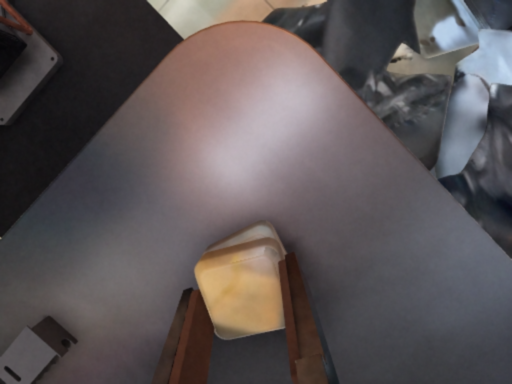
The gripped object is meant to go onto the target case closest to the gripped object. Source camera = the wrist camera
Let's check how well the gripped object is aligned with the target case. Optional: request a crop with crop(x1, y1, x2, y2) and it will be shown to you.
crop(180, 170, 370, 360)
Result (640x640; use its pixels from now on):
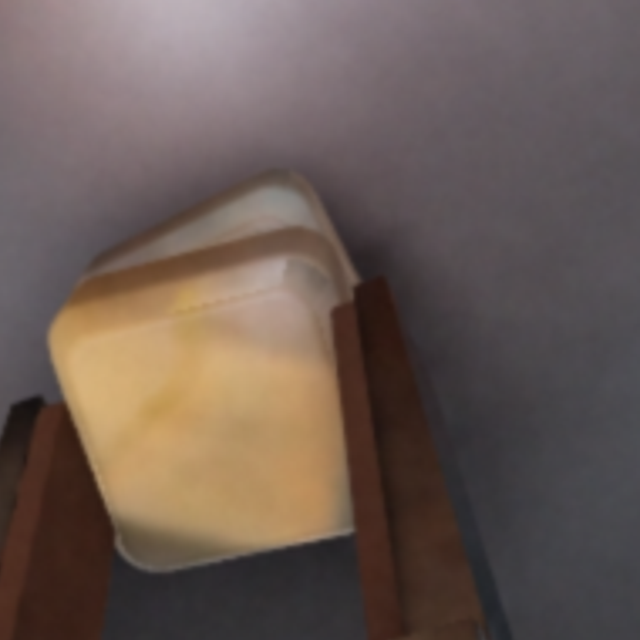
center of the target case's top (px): (231, 362)
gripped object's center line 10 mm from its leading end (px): (220, 418)
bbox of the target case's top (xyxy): [65, 198, 399, 517]
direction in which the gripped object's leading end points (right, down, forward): [0.10, -0.16, 0.98]
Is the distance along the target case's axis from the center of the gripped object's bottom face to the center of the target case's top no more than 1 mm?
yes
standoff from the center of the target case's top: 0.9 mm
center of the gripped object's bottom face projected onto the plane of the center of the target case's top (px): (232, 376)
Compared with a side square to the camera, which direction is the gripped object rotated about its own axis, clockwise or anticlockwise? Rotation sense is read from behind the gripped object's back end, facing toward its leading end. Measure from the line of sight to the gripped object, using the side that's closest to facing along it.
anticlockwise
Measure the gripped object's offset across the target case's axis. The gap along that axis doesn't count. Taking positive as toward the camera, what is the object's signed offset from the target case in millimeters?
-1.7 mm
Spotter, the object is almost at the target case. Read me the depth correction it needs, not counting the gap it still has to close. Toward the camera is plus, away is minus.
+1.7 mm
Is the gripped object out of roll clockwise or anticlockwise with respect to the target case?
clockwise
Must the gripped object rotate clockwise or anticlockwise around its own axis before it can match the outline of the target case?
anticlockwise
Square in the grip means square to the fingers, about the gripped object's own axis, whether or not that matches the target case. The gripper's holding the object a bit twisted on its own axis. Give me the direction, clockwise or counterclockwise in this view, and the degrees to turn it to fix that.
Counterclockwise, 5°
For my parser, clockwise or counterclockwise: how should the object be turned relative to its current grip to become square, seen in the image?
counterclockwise
